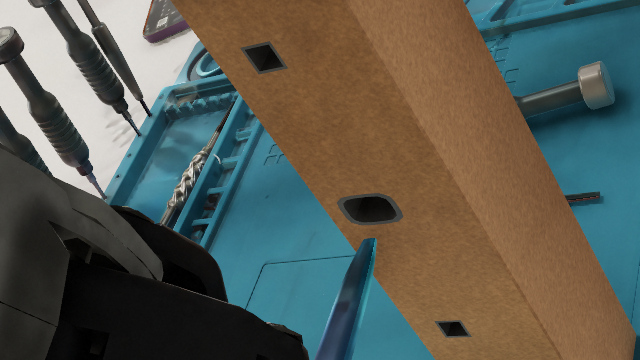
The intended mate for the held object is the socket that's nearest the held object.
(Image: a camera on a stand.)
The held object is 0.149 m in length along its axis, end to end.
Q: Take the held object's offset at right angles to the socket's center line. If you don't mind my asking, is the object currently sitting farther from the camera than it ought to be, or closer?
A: farther

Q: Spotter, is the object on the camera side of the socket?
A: No

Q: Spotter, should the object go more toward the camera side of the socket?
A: Yes

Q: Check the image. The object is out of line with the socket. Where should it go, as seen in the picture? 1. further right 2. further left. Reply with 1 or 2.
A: 2
